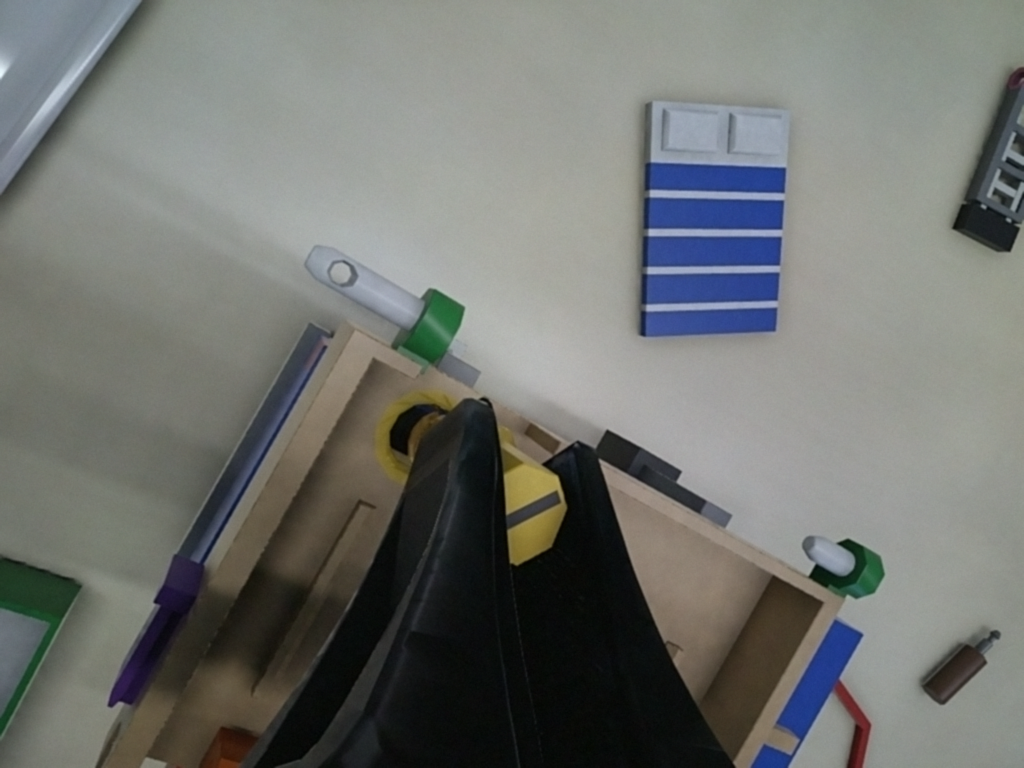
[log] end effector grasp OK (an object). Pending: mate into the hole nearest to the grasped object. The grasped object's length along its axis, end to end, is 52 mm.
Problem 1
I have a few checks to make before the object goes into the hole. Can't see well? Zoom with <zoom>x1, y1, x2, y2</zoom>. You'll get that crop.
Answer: <zoom>350, 330, 560, 540</zoom>
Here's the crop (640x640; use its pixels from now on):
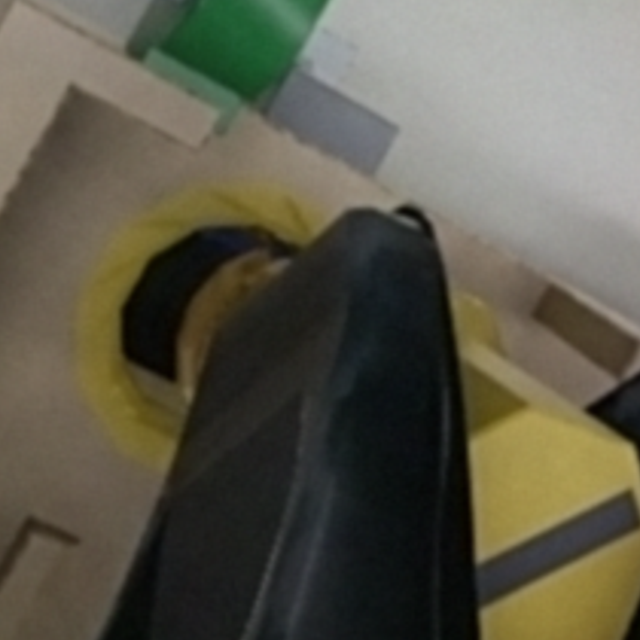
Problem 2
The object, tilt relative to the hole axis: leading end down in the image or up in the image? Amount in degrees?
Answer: 1 degree up
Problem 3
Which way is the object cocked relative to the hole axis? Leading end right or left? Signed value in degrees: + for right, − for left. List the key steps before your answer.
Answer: Leading end at [271, 349]
50 mm back along its center line: [508, 552]
If it were straight, that would be at [437, 549]
The difference has a component of 73.0 px right
At about 15.27 px/mm, that's 73.0 / 15.27 = 4.8 mm
Its tail end leans asin(4.8 / 50) = 6° that way, so its leading end points left
So: -6
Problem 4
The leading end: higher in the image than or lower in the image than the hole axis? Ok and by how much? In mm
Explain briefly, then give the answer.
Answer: Leading end at [271, 349], hole at [231, 335]
Gap along the axis ≈ 9.9 mm
Pushed straight in, it lands at [248, 320]
Its miss has a component of 12.7 px up in the image
Scale that way ≈ 10.98 px/mm
Offset = 12.7 / 10.98 = 1.2 mm
So: 1.2 mm higher
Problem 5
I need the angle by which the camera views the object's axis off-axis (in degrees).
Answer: 23
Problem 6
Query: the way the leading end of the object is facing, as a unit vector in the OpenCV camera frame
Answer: [-0.39, -0.18, 0.90]
